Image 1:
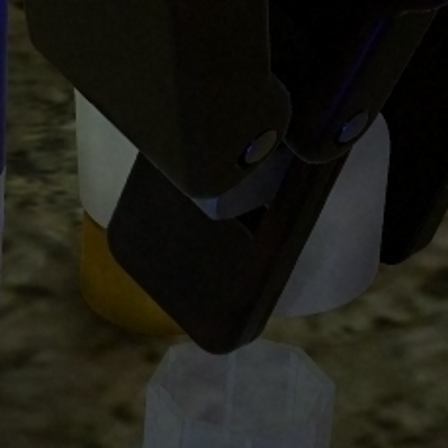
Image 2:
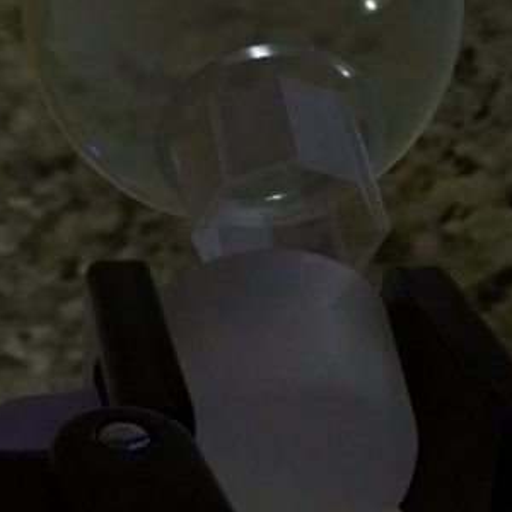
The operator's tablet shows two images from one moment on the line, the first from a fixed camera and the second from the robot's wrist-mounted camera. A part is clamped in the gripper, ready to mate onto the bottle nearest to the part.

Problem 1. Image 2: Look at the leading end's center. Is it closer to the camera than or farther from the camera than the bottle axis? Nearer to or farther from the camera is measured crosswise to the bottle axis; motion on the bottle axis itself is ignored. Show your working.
Image 2: leading end at [259, 343], bottle at [290, 233]
Image 1: leading end at [262, 253], bottle at [241, 384]
Let g be the gap along the axis, d the offset away from image 2's camera, and s the offset to the right in image 2
s ≈ -6.0 mm
In image 2 it looks 11.0 mm out along the axis: 0.67 g + 0.74 d + 0.02 s = 11.0
In image 1 it looks 1.1 mm across the axis (right is positive): -0.92 d - 0.39 s = 1.1
Solving: g = 15.1 mm, d = 1.3 mm
Answer: farther
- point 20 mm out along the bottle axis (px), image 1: [253, 244]
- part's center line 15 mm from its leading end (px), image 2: [278, 447]
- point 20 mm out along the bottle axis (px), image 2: [320, 357]
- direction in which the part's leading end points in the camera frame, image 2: [0.04, -0.62, 0.78]
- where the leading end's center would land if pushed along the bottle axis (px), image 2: [241, 252]
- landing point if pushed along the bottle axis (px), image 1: [253, 357]
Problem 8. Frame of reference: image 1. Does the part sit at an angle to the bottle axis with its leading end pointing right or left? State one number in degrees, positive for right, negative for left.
-1
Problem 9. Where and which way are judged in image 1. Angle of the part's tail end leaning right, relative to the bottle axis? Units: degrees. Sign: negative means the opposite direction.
+1
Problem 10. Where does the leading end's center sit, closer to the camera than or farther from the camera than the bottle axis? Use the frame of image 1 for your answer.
farther
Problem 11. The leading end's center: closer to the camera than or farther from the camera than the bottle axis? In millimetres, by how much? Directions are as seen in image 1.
farther, 6.0 mm
